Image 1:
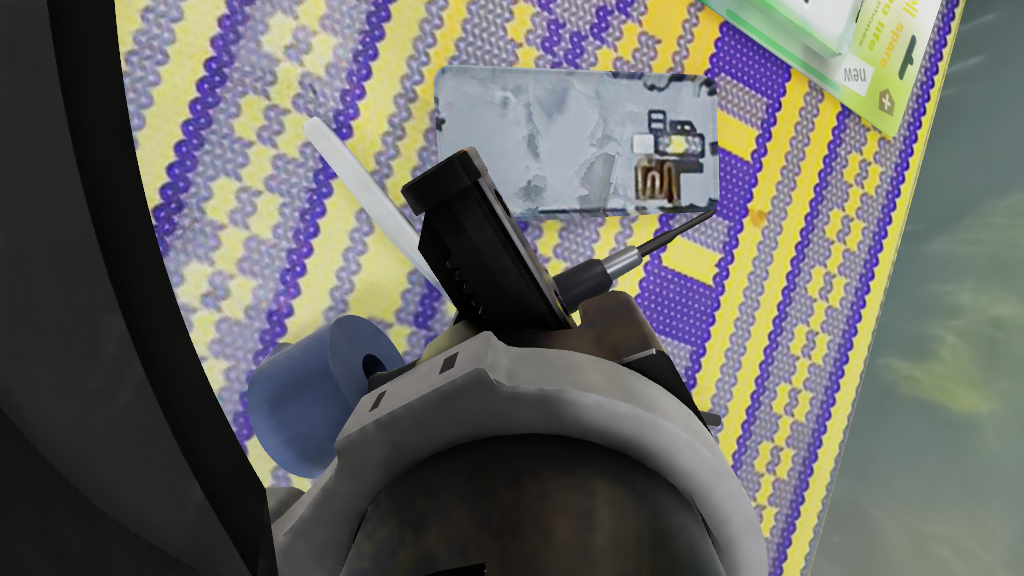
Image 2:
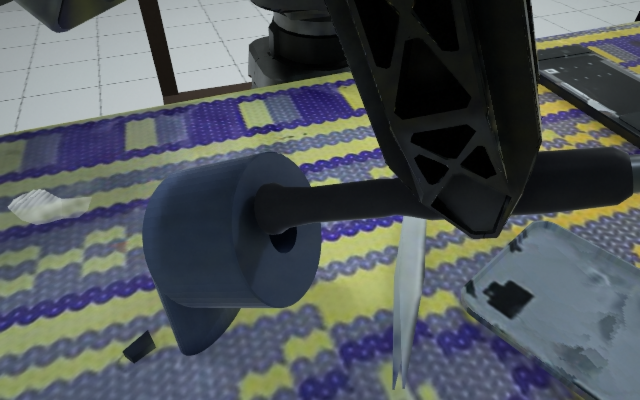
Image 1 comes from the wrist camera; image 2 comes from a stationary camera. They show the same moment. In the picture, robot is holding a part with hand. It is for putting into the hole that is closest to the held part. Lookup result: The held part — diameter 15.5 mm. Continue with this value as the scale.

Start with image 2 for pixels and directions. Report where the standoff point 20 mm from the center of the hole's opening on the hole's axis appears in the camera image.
(336, 222)
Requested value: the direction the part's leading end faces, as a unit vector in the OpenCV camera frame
[-0.88, 0.09, 0.47]
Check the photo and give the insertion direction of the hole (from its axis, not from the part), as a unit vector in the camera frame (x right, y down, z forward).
[-0.86, 0.12, 0.50]
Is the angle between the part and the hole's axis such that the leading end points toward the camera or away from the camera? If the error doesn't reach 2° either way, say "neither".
neither
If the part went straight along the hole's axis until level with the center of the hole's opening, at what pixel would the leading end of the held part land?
(260, 210)
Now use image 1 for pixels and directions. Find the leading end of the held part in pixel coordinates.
(380, 395)
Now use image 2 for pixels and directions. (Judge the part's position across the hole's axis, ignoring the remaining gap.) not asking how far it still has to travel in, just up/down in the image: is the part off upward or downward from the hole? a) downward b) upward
b
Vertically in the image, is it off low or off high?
High
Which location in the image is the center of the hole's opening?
(283, 228)
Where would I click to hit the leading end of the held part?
(268, 209)
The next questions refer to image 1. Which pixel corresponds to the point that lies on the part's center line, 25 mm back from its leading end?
(438, 363)
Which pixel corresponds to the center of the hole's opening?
(376, 373)
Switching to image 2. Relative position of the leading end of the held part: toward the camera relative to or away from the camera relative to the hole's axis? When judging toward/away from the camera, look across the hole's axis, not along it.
Toward
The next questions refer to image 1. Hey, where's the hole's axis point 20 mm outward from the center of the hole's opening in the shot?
(419, 349)
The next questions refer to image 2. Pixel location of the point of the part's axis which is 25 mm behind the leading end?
(342, 201)
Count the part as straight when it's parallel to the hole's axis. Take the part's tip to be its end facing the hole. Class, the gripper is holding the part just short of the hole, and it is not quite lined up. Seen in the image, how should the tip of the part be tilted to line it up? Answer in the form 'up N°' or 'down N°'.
down 2°
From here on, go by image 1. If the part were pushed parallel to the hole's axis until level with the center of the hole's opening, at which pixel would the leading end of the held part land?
(373, 399)
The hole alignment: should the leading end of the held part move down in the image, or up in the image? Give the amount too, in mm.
8 mm up
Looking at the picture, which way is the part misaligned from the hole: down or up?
Down
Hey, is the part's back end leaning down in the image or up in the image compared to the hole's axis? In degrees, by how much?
1° up
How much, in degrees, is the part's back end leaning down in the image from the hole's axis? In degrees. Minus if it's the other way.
-1
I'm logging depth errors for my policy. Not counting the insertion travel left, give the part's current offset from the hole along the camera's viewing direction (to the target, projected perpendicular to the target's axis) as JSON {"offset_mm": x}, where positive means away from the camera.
{"offset_mm": -10}
